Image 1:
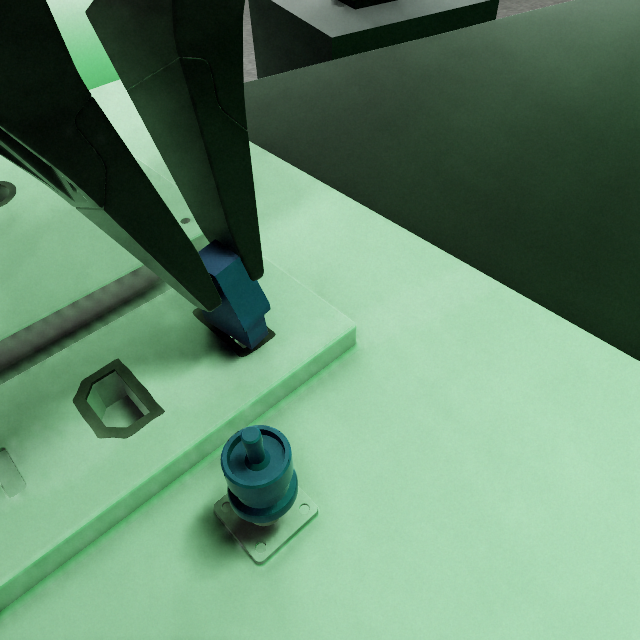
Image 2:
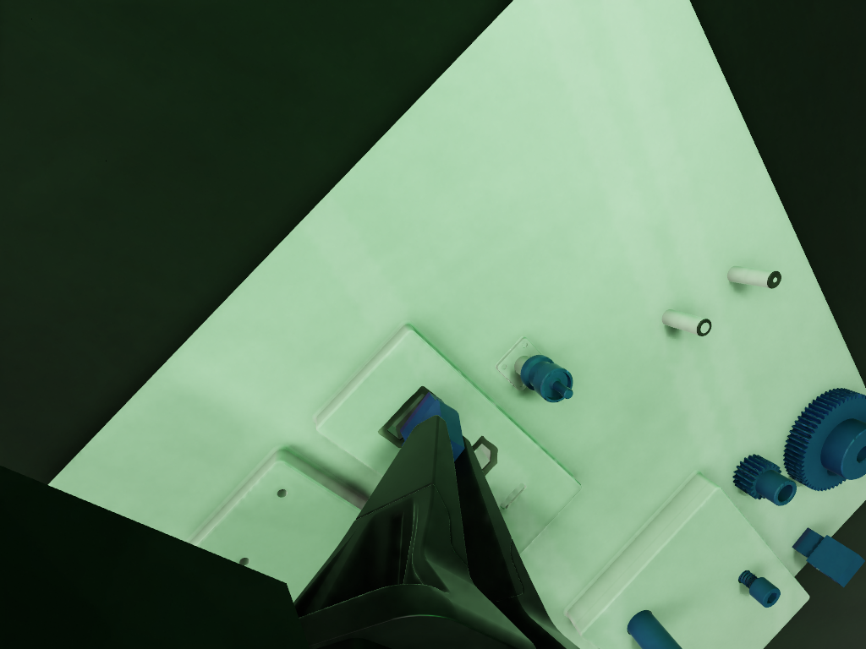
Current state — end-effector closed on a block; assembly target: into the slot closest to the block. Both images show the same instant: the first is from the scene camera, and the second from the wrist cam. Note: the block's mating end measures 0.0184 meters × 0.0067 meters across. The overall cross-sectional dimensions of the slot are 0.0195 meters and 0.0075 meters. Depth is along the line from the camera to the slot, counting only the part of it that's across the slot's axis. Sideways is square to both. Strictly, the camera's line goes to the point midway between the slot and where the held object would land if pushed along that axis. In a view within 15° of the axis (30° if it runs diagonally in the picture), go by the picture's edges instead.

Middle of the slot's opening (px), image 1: [233, 323]
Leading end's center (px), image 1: [236, 326]
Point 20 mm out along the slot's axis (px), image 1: [221, 269]
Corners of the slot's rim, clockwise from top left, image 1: [202, 312], [223, 299], [265, 334], [243, 349]
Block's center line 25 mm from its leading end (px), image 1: [215, 259]
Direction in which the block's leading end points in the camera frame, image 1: [0.08, 0.65, 0.76]
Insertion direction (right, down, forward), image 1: [0.03, 0.69, 0.73]
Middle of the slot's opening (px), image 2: [411, 417]
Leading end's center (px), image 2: [420, 414]
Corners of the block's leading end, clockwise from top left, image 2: [428, 391], [441, 399], [412, 437], [399, 430]
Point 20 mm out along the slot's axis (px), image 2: [425, 445]
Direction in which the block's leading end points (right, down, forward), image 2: [-0.33, -0.30, 0.90]
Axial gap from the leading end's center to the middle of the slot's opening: 0.18 cm
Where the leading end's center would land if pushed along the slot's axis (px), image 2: [419, 412]
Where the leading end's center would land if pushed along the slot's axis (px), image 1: [237, 331]
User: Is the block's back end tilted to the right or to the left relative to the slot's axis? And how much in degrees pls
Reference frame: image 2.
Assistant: Right, 1 degree
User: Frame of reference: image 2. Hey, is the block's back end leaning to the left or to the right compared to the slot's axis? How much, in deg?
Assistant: Right, 1 degree
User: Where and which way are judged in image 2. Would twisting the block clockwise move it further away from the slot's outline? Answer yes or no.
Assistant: No
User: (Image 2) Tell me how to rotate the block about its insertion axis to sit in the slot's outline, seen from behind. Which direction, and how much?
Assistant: Clockwise, 8 degrees
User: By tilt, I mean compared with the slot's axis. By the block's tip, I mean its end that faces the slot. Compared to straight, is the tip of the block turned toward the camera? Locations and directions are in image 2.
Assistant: Yes
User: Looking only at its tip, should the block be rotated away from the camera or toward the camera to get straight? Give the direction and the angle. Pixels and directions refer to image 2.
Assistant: Away from the camera, 4°
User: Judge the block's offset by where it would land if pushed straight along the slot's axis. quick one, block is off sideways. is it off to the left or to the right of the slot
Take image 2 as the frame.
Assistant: to the right
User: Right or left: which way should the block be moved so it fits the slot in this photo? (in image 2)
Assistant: left
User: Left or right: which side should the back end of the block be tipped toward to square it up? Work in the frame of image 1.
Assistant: Right
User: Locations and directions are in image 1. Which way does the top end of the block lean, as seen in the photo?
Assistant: Left
